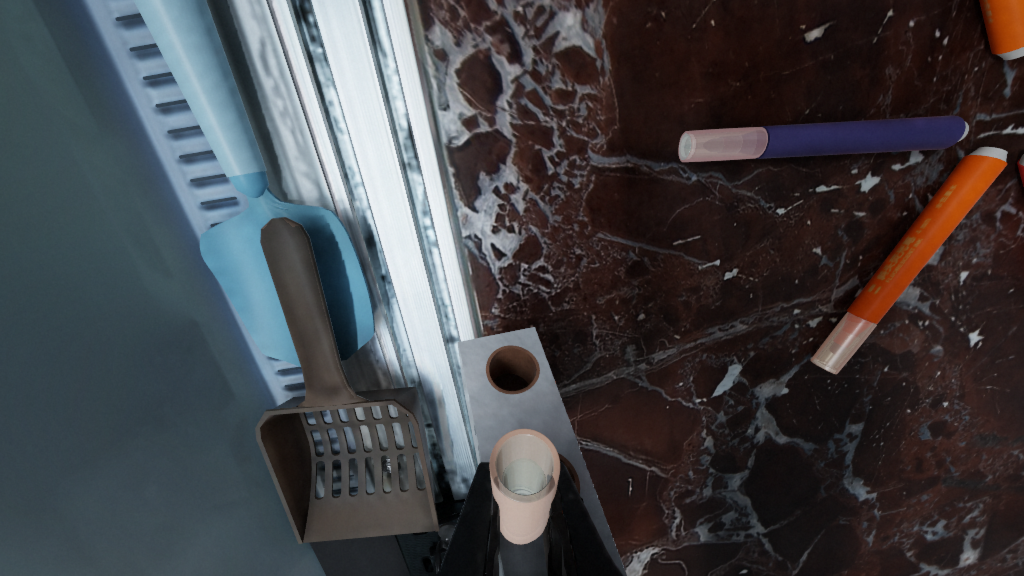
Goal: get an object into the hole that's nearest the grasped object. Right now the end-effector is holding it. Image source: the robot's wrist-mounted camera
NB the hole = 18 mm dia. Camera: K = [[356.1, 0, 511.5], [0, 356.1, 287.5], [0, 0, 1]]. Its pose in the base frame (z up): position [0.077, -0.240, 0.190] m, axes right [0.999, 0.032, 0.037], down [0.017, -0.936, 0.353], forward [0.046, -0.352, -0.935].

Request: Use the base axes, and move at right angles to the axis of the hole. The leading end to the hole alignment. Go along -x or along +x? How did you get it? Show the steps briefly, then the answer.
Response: Move right ≈ 8.4 mm, along [1.00, -0.01, 0.02]
Move toward the bottom of the picture ≈ -9.2 mm, along [-0.02, -0.48, 0.88]
x: 8.4 × 1.0 + -9.2 × -0.02 = 8.6 mm
Answer: +x

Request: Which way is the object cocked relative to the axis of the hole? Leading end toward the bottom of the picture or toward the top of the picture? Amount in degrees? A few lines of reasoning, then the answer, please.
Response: Leading end at x=522, y=513
30 mm back along its center line: x=524, y=473
If it were straight, that would be at x=531, y=487
The difference has a component of 14.8 px toward the top of the picture
At about 5.28 px/mm, that's 14.8 / 5.28 = 2.8 mm
Its back end leans asin(2.8 / 30) = 5° that way, so its leading end points toward the bottom of the picture
Answer: Down, 5°

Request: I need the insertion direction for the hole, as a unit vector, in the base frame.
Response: [0.00, -0.88, -0.48]

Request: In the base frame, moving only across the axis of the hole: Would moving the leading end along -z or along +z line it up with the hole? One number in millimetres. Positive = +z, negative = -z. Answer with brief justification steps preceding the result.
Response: Move right ≈ 8.4 mm, along [1.00, -0.01, 0.02]
Move toward the bottom of the picture ≈ -9.2 mm, along [-0.02, -0.48, 0.88]
z: 8.4 × 0.02 + -9.2 × 0.88 = -7.9 mm
Answer: -7.9

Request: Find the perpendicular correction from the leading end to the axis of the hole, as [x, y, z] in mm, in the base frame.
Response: [8.5, 4.3, -7.9]

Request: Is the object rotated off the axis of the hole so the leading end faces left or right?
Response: Right

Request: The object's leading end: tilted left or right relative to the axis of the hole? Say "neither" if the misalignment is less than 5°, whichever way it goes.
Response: neither

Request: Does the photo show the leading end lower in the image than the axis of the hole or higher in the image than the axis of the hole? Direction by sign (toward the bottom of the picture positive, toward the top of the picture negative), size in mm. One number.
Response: 9.2
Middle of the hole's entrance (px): x=546, y=484
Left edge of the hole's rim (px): x=517, y=483
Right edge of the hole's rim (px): x=575, y=484
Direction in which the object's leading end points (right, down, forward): [0.01, 0.72, 0.69]

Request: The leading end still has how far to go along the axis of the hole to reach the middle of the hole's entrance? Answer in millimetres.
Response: Can't tell exactly when looking along the axis: about 2 to 16 mm. A look from the side would settle it.
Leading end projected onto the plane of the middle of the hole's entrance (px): x=519, y=518
